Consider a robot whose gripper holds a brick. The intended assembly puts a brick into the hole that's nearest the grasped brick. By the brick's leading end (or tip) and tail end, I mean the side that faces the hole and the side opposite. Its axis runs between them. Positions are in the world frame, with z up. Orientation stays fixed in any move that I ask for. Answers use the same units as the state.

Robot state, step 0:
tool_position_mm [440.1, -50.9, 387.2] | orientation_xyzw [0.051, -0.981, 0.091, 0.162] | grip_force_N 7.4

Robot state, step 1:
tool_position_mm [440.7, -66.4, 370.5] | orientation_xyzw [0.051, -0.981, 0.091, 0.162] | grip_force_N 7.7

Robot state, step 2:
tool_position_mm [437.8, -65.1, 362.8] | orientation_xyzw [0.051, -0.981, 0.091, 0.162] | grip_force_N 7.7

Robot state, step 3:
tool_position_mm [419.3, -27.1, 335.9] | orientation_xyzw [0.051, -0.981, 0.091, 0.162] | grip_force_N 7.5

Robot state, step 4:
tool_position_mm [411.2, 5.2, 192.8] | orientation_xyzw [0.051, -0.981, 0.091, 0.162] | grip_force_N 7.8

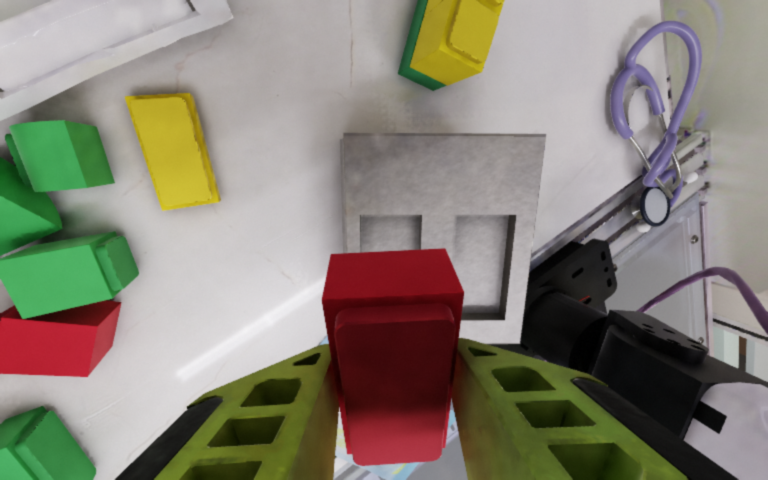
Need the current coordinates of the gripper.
[411.2, 5.2, 192.8]
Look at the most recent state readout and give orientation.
[0.051, -0.981, 0.091, 0.162]
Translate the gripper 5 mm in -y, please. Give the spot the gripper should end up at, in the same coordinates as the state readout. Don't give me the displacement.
[411.2, 0.2, 192.8]
